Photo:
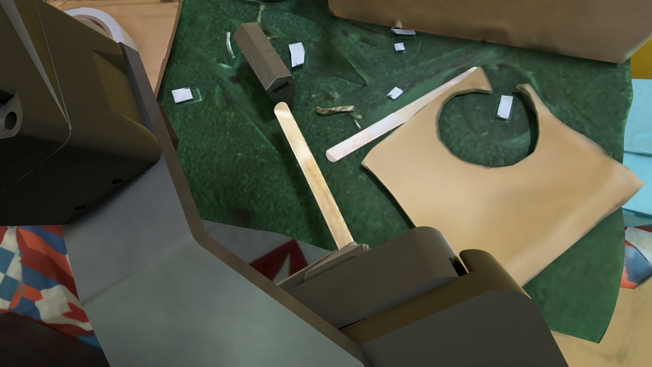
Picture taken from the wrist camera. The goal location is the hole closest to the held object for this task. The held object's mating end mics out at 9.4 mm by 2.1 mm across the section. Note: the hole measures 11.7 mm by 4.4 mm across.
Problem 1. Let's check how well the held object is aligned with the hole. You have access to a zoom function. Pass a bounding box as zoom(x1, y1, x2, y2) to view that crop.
zoom(230, 60, 330, 160)
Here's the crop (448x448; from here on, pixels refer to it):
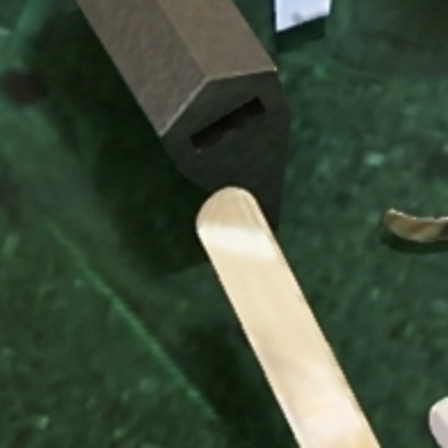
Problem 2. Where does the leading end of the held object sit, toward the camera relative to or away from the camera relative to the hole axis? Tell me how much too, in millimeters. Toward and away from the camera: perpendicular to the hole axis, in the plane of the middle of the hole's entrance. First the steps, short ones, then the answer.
Leading end at (217, 198), hole at (228, 124)
Gap along the axis ≈ 10.4 mm
Pushed straight in, it lands at (183, 142)
Its miss has a component of 9.0 px toward the camera
Scale that way ≈ 4.33 px/mm
Offset = 9.0 / 4.33 = 2.1 mm
Answer: 2.1 mm toward
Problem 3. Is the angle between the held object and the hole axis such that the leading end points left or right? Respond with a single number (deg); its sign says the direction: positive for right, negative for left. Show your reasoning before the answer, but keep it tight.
Leading end at (217, 198)
30 mm back along its center line: (301, 375)
If it were straight, that would be at (322, 365)
The difference has a component of 22.6 px left
At about 7.55 px/mm, that's 22.6 / 7.55 = 3.0 mm
Its back end leans asin(3.0 / 30) = 6° that way, so its leading end points right
Answer: +6
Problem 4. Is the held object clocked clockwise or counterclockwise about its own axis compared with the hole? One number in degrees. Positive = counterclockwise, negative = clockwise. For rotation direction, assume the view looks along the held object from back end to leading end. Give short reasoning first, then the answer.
Across its leading end, its midline runs from (197, 214) to (237, 181)
Matched to the hole, that would run from (192, 209) to (241, 186)
So it's rolled about 23° counterclockwise
Answer: +23
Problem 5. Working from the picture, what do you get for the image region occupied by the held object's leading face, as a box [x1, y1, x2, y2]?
[193, 179, 241, 216]
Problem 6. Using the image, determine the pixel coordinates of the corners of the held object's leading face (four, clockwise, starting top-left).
(193, 211), (232, 179), (241, 184), (202, 216)
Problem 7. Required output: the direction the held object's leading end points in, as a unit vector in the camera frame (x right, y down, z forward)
[-0.42, -0.86, 0.30]
